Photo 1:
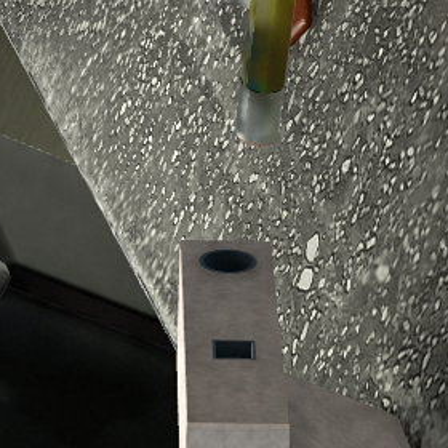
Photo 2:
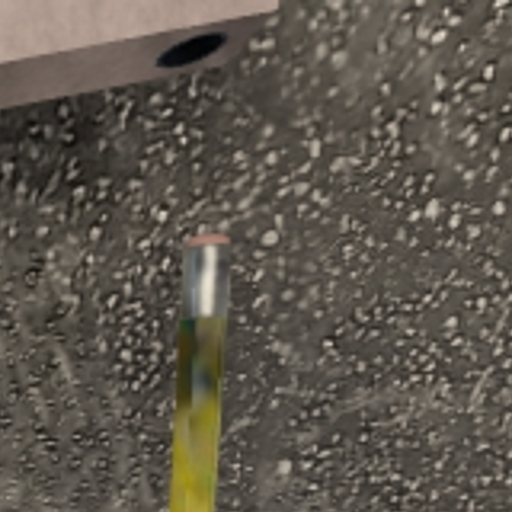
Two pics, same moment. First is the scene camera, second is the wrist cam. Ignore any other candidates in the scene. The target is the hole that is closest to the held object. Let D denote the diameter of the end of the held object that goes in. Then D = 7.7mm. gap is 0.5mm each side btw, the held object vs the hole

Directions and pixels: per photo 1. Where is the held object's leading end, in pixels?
[255, 139]
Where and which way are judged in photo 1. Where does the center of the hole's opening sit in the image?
[228, 261]
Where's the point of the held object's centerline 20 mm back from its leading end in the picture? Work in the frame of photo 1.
[268, 39]
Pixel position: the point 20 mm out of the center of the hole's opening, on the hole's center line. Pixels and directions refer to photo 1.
[231, 156]
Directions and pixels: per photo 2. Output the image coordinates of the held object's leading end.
[206, 236]
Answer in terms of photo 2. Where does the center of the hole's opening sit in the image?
[191, 50]
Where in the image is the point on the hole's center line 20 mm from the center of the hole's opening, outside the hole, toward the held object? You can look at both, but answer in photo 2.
[208, 210]
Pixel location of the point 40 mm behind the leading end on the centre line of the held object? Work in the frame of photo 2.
[189, 503]
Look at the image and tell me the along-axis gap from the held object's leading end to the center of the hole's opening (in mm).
23 mm
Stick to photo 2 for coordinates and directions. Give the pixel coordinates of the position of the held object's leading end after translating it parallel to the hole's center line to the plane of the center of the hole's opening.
[187, 63]
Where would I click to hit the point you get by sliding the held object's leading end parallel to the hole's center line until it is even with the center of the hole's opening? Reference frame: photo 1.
[251, 258]
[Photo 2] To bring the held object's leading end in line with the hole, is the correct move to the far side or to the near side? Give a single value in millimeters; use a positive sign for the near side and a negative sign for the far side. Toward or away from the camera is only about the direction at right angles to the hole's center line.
4
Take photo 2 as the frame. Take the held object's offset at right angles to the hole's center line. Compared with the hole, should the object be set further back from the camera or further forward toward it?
Further forward
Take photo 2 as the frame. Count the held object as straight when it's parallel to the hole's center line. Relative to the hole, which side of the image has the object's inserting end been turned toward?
Right
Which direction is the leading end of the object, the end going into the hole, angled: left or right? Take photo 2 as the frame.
right
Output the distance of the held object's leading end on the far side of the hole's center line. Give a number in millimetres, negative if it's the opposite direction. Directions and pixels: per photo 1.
1
